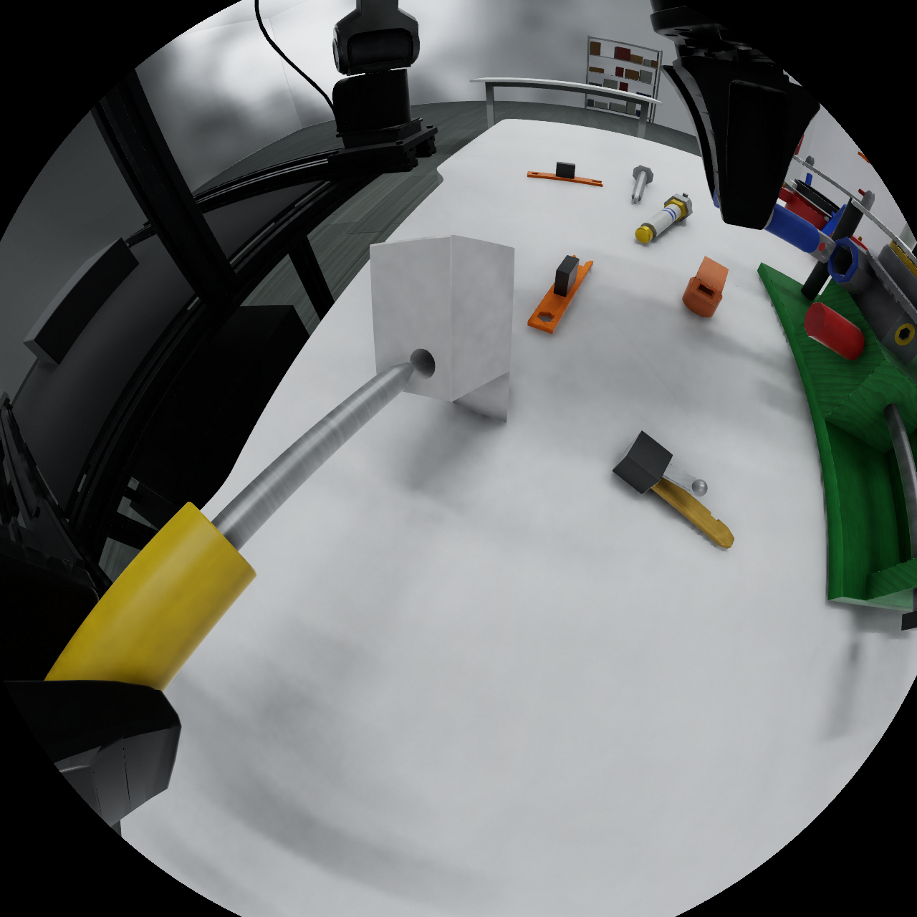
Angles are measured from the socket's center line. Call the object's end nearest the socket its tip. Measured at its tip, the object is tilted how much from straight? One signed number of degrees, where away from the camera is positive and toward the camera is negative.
-2°
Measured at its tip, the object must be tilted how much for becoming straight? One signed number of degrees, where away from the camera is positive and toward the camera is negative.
+2°
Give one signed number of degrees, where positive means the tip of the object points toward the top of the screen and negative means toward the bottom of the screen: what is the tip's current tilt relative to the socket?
13
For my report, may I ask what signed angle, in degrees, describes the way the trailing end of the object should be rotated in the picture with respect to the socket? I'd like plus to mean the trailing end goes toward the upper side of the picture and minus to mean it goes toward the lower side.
+13°
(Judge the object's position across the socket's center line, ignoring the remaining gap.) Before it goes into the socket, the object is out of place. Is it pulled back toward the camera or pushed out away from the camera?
Pulled back
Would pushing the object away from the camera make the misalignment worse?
No
